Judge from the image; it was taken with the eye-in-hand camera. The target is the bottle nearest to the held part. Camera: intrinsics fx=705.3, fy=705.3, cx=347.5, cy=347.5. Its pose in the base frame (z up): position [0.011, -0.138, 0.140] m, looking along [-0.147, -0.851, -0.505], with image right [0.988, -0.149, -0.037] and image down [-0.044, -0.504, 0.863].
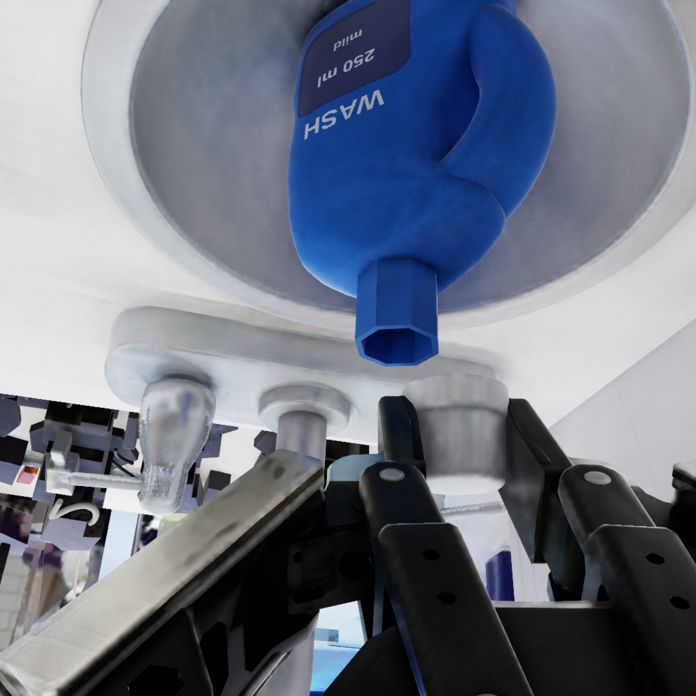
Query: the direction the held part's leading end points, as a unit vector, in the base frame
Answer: [0.01, 0.13, -0.99]
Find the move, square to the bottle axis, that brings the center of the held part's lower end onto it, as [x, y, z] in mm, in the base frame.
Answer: [-12.7, 12.1, 0.0]
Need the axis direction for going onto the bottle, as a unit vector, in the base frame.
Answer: [0.00, 0.00, -1.00]
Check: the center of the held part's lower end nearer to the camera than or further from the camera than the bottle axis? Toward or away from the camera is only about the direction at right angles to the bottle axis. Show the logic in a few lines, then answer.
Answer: Leading end at (454, 391), bottle at (397, 347)
Gap along the axis ≈ 5.9 mm
Pushed straight on, it lands at (453, 369)
Its miss has a component of 23.9 px further from the camera
Scale that way ≈ 2.06 px/mm
Offset = 23.9 / 2.06 = 11.6 mm
=> Further
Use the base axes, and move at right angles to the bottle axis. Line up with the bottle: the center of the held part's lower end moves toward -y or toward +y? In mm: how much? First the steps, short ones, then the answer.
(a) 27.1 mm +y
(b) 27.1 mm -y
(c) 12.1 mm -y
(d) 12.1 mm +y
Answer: Move to the right ≈ -13.2 mm, along [1.00, -0.04, 0.00]
Move further from the camera ≈ -11.6 mm, along [-0.04, -1.00, 0.00]
y: -13.2 × -0.04 + -11.6 × -1.0 = 12.1 mm
=> d
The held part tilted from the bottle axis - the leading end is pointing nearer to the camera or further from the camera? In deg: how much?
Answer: Nearer, 7 degrees
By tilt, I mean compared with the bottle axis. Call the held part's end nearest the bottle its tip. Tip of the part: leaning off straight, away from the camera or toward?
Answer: Toward
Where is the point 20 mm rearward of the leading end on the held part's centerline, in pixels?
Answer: (457, 473)
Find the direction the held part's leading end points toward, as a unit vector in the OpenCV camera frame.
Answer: [0.03, -0.92, 0.39]
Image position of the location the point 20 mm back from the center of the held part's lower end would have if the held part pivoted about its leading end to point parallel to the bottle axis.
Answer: (458, 470)
